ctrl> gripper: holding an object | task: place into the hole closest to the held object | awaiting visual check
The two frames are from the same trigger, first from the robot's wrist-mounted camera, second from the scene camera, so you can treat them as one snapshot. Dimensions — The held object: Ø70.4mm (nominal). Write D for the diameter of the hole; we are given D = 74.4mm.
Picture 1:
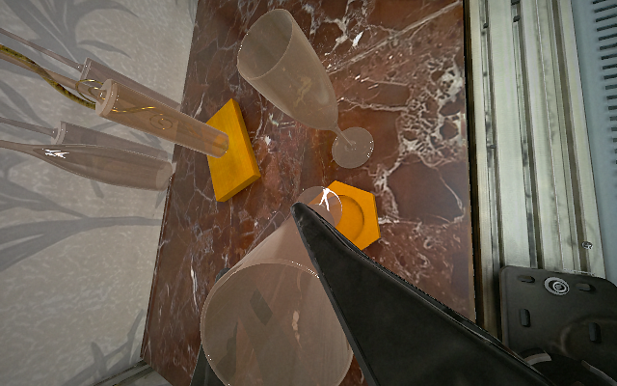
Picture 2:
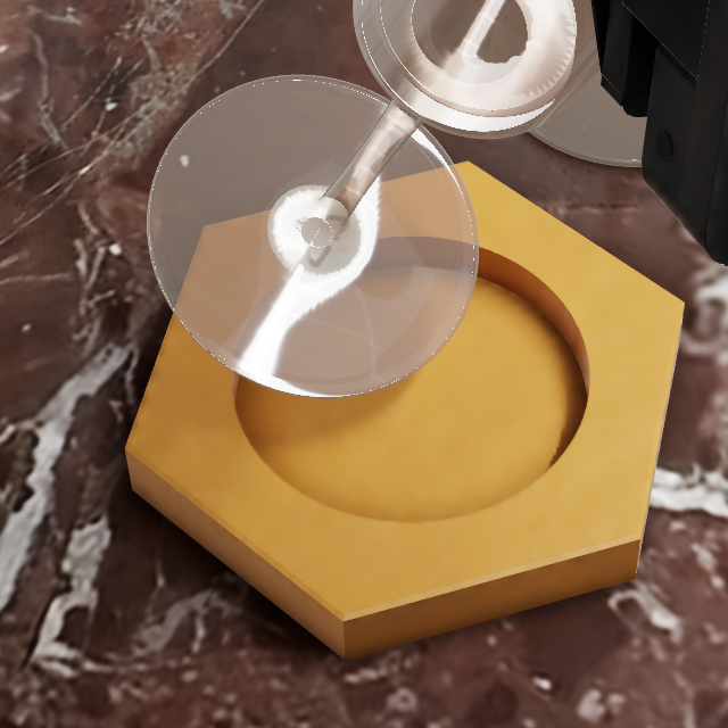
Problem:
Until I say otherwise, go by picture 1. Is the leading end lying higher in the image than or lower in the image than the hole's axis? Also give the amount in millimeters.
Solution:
9.7 mm higher

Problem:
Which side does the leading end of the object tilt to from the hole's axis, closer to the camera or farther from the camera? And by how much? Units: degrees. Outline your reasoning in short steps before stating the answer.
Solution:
Leading end at x=318, y=209
50 mm back along its center line: x=316, y=215
If it were straight, that would be at x=301, y=206
The difference has a component of 14.3 px closer to the camera
At about 0.69 px/mm, that's 14.3 / 0.69 = 20.7 mm
Its back end leans asin(20.7 / 50) = 24° that way, so its leading end points farther from the camera
Answer: 24° farther

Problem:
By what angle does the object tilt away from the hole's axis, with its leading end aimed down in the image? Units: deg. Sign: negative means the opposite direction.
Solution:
-9

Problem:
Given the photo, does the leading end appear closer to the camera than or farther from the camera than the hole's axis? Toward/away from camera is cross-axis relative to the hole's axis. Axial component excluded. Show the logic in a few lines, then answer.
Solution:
Picture 1: leading end at x=318, y=209, hole at x=339, y=219
Picture 2: leading end at x=314, y=235, hole at x=410, y=372
Let g be the gap along the axis, d the offset away from picture 1's camera, and s the offset downward in picture 1
s ≈ -9.7 mm
In picture 1 it looks 31.5 mm out along the axis: 0.35 g + 0.94 d + 0.04 s = 31.5
In picture 2 it looks 28.6 mm out along the axis: 0.61 g + 0.37 d - 0.71 s = 28.6
Solving: g = 19.4 mm, d = 26.7 mm
Answer: Farther

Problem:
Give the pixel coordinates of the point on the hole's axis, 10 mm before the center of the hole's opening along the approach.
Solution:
x=336, y=219

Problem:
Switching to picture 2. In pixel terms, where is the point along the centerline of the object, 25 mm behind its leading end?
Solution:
x=346, y=192

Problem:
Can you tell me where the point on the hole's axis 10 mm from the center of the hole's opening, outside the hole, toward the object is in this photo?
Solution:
x=409, y=342

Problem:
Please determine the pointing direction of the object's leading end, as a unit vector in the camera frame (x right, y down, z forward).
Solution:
[-0.27, 0.28, 0.92]

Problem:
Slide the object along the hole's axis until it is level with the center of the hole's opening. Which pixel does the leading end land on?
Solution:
x=318, y=295

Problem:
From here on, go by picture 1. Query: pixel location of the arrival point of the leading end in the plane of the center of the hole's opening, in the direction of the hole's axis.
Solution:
x=324, y=210

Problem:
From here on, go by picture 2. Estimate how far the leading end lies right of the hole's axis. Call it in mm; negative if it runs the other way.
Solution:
-18.7
